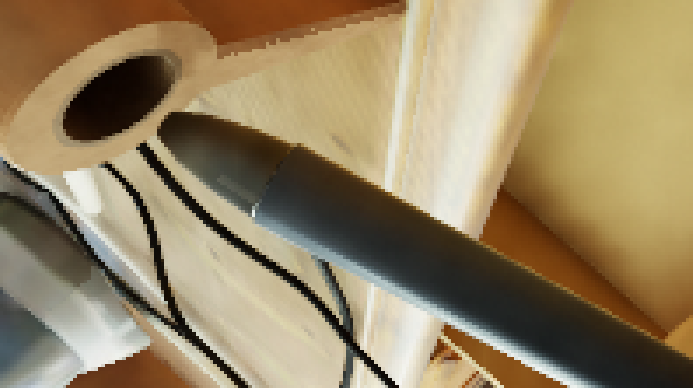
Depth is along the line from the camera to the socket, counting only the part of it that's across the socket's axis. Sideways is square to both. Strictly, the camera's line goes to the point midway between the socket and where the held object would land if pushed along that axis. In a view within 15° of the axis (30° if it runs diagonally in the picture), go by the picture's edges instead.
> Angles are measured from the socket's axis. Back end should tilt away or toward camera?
toward
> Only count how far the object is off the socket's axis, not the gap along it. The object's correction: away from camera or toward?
Toward the camera.
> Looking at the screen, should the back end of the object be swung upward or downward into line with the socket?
downward
